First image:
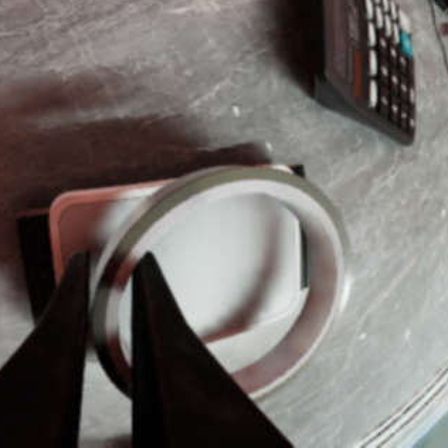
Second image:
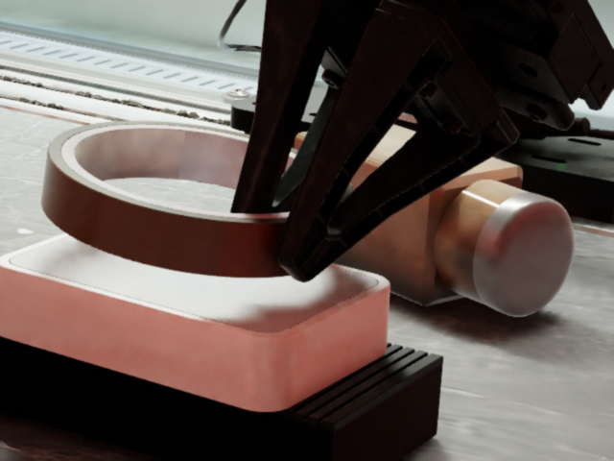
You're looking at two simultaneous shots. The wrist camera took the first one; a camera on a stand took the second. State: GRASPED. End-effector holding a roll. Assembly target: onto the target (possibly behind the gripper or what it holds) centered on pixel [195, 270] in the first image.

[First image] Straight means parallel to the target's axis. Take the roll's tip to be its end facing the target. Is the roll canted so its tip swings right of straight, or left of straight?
Right
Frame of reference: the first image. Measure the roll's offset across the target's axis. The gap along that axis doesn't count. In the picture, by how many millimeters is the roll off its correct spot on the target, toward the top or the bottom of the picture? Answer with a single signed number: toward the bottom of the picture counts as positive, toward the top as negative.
+6.1 mm
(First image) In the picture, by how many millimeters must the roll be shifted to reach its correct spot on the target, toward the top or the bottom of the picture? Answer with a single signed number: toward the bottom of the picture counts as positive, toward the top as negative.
-6.1 mm
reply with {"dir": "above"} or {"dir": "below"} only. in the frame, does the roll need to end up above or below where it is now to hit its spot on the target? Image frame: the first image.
{"dir": "above"}
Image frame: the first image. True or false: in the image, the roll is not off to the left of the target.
True
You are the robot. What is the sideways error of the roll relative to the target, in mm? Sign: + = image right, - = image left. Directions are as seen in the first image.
+5.9 mm
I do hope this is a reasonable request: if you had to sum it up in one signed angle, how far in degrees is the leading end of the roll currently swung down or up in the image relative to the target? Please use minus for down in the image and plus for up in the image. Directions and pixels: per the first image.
+2°
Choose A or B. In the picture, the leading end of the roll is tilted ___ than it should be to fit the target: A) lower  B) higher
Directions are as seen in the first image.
B
